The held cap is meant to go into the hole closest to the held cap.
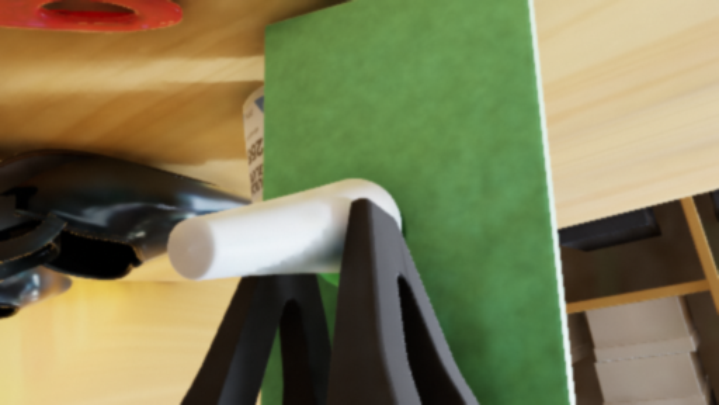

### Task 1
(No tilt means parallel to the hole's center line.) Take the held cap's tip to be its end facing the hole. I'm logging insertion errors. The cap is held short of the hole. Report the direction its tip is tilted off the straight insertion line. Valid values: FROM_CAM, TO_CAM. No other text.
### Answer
FROM_CAM

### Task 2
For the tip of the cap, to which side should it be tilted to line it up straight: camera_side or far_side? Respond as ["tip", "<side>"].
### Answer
["tip", "camera_side"]
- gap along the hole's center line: 0.0172 m
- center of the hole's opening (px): (354, 236)
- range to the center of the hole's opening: 14.3 cm

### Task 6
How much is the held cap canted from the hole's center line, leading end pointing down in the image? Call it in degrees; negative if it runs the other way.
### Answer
-11

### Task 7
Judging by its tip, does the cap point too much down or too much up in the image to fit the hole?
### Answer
up
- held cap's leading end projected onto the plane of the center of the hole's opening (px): (382, 235)
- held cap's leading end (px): (355, 225)
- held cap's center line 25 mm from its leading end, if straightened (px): (301, 207)

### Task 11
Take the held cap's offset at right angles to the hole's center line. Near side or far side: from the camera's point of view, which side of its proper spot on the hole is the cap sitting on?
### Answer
Near side

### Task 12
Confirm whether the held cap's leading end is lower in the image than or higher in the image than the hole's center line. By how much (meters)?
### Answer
0.0027 m higher

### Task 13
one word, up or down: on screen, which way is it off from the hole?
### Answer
up

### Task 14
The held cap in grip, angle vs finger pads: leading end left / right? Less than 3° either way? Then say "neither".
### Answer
neither
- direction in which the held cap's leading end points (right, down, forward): [0.39, -0.02, 0.92]
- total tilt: 11°
